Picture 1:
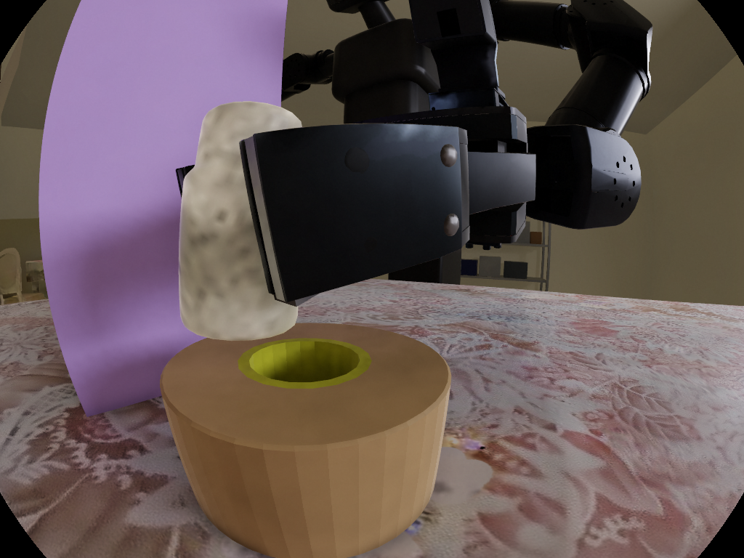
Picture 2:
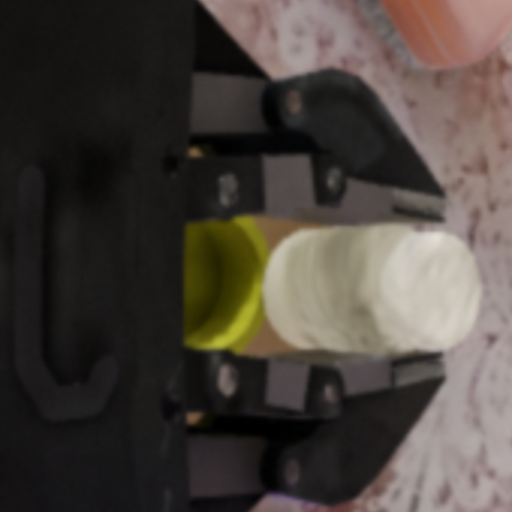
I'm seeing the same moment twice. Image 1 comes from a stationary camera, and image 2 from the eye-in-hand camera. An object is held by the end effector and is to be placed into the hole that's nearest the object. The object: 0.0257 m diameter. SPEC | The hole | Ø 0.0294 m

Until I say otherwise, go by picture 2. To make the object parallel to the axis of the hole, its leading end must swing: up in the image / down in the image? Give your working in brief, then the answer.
Leading end at [307, 289]
30 mm back along its center line: [395, 290]
If it were straight, that would be at [396, 301]
The difference has a component of 10.2 px up in the image
At about 5.2 px/mm, that's 10.2 / 5.2 = 2.0 mm
Its back end leans asin(2.0 / 30) = 4° that way, so its leading end points down in the image
Answer: up
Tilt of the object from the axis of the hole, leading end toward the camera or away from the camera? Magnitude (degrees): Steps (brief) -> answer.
If it were straight, the object would be seen about 36° from end-on
It's seen about 36° from end-on
Its back end leans 36 - 36 = 0°
Answer: 0°
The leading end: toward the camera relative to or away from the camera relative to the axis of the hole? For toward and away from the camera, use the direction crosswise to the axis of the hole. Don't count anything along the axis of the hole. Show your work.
Picture 2: leading end at [307, 289], hole at [207, 283]
Picture 1: leading end at [239, 322], hole at [304, 358]
Let g be the gap along the axis, d the offset away from picture 2's camera, and s the offset downward in picture 2
s ≈ -1.6 mm
In picture 2 it looks 22.6 mm out along the axis: 0.49 g + 0.87 d + 0.01 s = 22.6
In picture 1 it looks 7.8 mm out along the axis: 0.93 g - 0.21 d + 0.3 s = 7.8
Solving: g = 13.1 mm, d = 18.6 mm
Answer: away
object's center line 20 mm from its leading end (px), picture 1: [240, 228]
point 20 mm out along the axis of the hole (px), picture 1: [302, 283]
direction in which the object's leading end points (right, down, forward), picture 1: [-0.08, 0.99, 0.14]
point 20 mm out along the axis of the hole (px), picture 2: [254, 289]
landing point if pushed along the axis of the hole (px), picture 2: [275, 285]
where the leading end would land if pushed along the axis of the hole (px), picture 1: [244, 377]
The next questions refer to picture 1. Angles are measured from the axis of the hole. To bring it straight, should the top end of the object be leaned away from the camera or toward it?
Lean it 3 degrees away from the camera.
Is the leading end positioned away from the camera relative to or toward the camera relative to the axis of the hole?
toward
